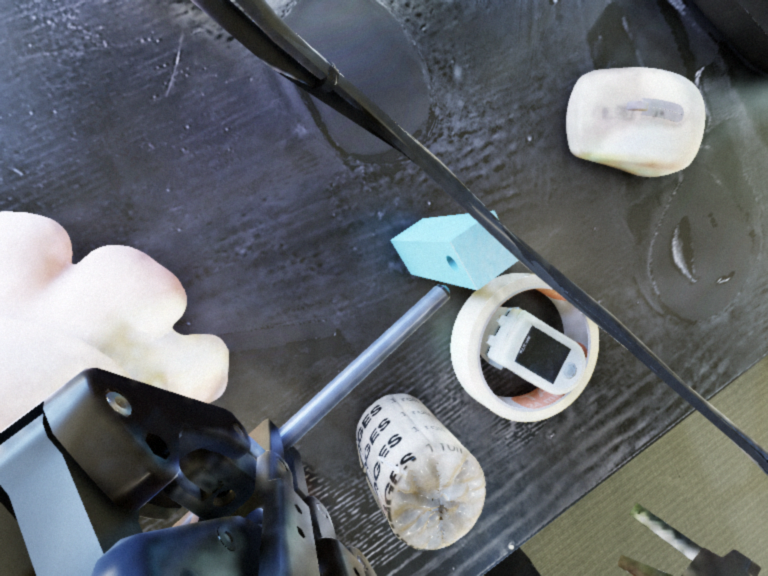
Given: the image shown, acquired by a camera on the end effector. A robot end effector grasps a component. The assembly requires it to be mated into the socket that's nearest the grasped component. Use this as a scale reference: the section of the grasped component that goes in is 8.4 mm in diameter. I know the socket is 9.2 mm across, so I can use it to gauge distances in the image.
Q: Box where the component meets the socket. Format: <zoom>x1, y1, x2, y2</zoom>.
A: <zoom>390, 220, 510, 340</zoom>
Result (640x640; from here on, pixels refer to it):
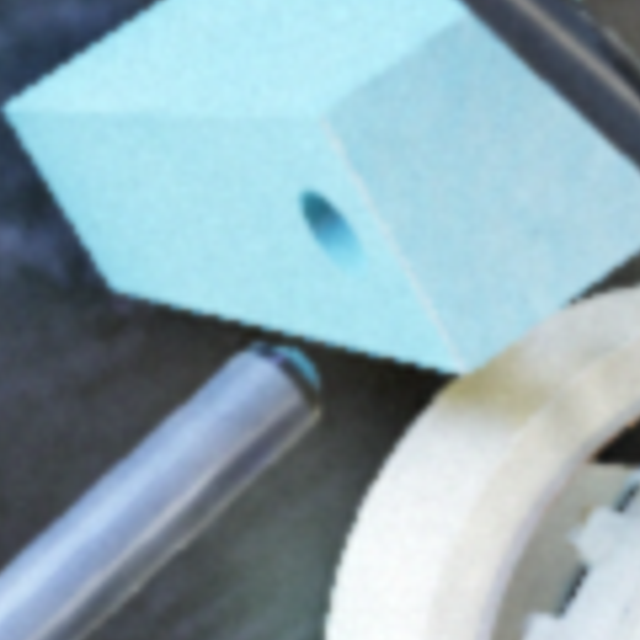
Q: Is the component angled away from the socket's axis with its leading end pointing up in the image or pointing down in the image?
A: up
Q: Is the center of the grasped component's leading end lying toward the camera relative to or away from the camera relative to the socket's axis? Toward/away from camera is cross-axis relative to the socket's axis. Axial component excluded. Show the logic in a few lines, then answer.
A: Leading end at (303, 362), socket at (334, 235)
Gap along the axis ≈ 8.0 mm
Pushed straight in, it lands at (378, 309)
Its miss has a component of 8.5 px away from the camera
Scale that way ≈ 3.9 px/mm
Offset = 8.5 / 3.9 = 2.2 mm
So: away
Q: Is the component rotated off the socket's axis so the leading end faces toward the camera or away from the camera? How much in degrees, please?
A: 6° away
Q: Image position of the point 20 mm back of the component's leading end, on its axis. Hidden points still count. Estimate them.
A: (138, 517)
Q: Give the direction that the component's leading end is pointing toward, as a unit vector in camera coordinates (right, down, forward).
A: [0.72, -0.63, 0.29]
